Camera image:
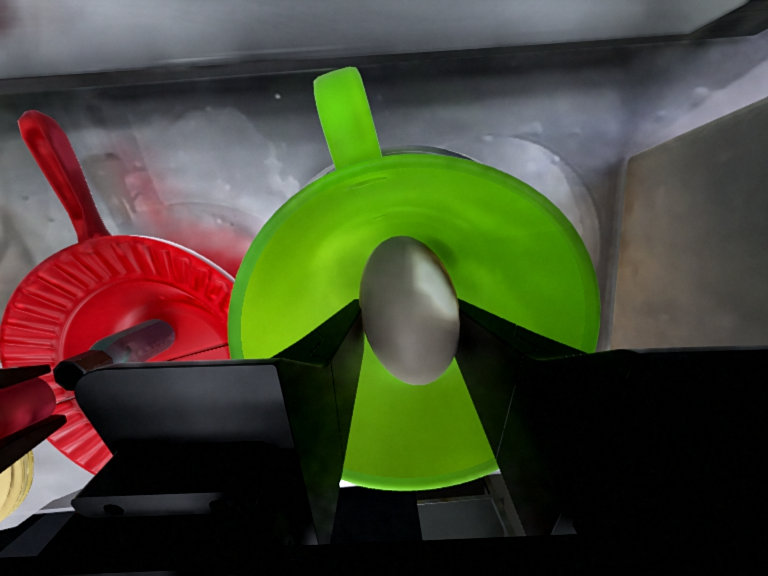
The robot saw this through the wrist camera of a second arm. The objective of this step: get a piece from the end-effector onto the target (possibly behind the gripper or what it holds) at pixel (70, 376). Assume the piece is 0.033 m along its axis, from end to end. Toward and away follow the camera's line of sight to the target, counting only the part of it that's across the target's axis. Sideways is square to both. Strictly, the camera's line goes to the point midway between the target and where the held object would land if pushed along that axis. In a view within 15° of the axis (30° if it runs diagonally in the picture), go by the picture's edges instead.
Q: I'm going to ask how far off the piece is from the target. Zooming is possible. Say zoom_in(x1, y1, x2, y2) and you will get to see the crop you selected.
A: zoom_in(0, 270, 160, 430)
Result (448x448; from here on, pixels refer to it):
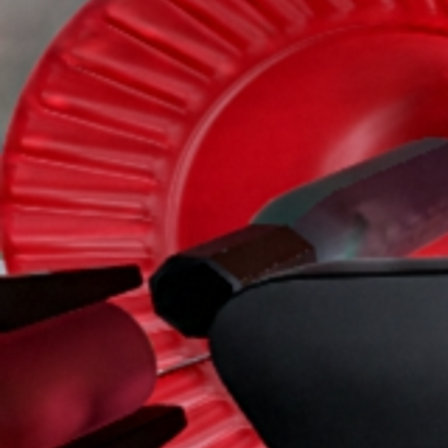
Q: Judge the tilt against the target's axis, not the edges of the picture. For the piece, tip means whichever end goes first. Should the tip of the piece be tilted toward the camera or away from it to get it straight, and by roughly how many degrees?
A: Away from the camera, 10°
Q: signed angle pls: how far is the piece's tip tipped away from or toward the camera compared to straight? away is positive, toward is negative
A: -10°
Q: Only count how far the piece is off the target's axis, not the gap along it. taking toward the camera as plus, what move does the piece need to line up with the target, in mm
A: +5.1 mm
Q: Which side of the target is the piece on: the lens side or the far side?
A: the far side
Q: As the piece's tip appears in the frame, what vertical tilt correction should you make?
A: Tip tilted up
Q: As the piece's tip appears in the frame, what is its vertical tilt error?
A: Tip tilted down
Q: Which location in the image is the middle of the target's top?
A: (197, 298)
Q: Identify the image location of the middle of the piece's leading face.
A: (112, 353)
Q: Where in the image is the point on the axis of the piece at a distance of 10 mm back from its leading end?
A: (14, 390)
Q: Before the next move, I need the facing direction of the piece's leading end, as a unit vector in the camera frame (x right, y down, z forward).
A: [0.18, -0.15, 0.97]
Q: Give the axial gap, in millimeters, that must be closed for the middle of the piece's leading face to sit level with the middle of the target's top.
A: 9.7 mm
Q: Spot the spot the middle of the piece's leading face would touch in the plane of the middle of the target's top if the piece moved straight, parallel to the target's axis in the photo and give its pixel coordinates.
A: (182, 320)
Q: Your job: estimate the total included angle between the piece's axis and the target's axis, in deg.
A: 12
